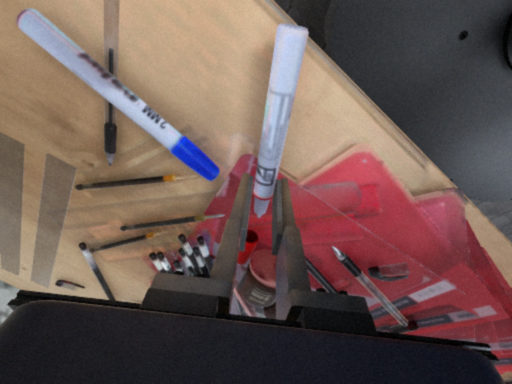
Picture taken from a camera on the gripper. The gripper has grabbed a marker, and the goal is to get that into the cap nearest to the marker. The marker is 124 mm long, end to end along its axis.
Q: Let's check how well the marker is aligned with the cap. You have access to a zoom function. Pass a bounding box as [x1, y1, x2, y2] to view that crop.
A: [210, 180, 310, 280]
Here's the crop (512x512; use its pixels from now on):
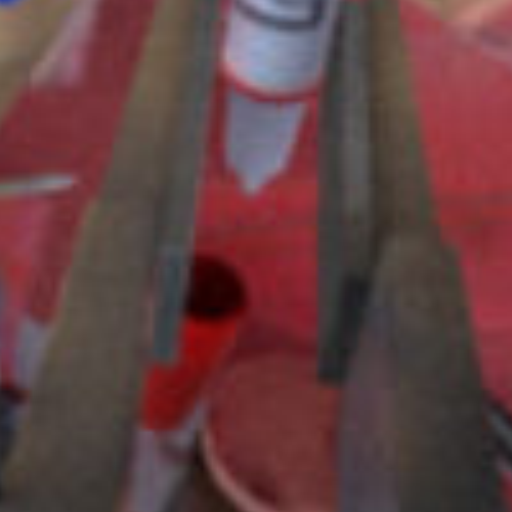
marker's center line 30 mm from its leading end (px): (279, 39)

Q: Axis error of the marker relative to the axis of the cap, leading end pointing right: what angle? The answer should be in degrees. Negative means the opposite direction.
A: 8

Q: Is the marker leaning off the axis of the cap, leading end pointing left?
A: no
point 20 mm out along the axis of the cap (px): (237, 209)

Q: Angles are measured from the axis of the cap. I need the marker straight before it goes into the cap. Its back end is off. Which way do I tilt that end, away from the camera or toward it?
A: Away from the camera.

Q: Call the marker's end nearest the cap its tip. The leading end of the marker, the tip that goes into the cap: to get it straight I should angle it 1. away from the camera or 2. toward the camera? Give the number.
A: 2

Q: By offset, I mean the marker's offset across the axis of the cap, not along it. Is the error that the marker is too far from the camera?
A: No

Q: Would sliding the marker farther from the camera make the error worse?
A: No
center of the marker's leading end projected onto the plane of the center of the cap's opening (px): (199, 311)
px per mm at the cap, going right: 5.9
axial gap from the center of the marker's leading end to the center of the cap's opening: 29.7 mm
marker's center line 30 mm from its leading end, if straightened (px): (311, 40)
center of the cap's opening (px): (204, 288)
